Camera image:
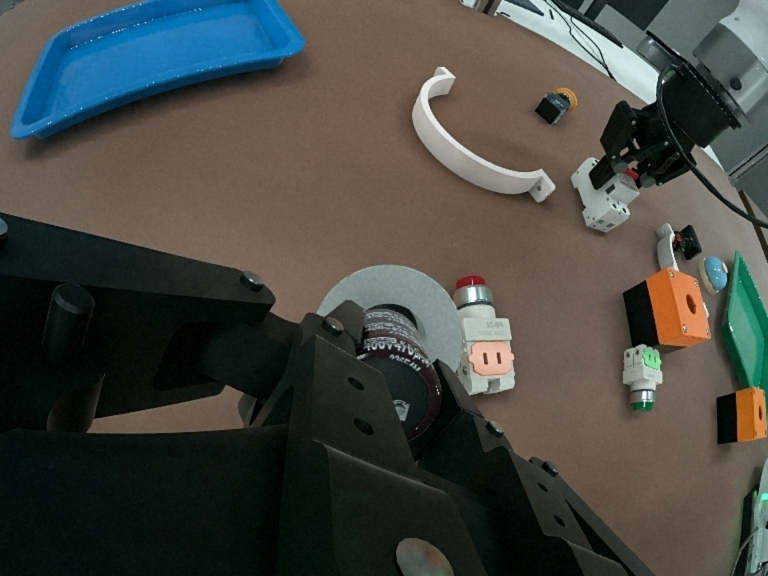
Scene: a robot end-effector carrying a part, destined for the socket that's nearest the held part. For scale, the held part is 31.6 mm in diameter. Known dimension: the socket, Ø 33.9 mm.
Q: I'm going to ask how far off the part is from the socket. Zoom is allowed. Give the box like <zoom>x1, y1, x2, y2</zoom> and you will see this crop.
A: <zoom>290, 250, 450, 410</zoom>
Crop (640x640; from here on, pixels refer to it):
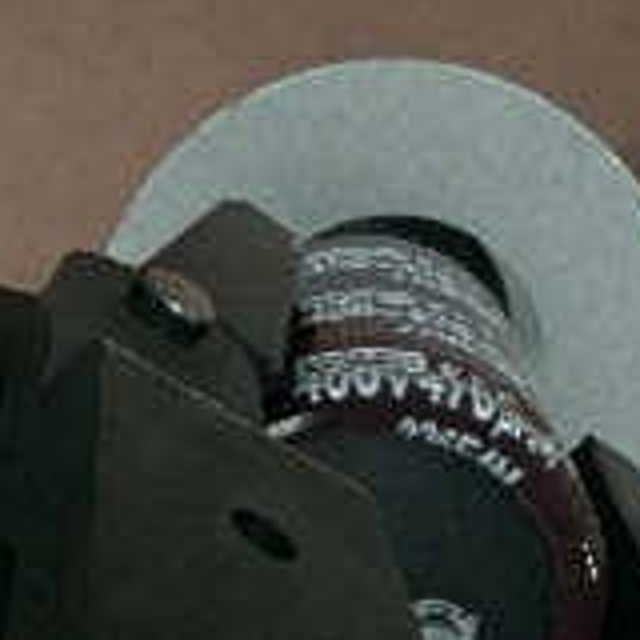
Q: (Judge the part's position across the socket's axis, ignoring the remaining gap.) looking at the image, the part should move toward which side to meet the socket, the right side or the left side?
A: the right side
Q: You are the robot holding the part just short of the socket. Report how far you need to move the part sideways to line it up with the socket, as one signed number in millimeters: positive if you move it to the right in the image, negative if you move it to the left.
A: +4 mm
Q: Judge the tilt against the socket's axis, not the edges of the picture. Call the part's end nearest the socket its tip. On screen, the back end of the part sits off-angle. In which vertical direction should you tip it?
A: Up
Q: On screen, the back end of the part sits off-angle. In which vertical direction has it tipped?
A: Down
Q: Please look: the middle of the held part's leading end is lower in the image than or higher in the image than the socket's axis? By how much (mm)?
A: Higher, 1 mm
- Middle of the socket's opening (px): x=393, y=369
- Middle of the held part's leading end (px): x=362, y=390
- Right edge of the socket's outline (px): x=547, y=367
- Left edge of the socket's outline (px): x=237, y=369
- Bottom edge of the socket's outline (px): x=393, y=518
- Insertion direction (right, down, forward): [-0.03, -0.02, 1.00]
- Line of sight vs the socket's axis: 11°
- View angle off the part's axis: 18°
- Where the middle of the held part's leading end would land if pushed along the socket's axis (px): x=359, y=363
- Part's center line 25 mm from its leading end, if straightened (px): x=370, y=450
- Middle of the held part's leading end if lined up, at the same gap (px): x=400, y=396
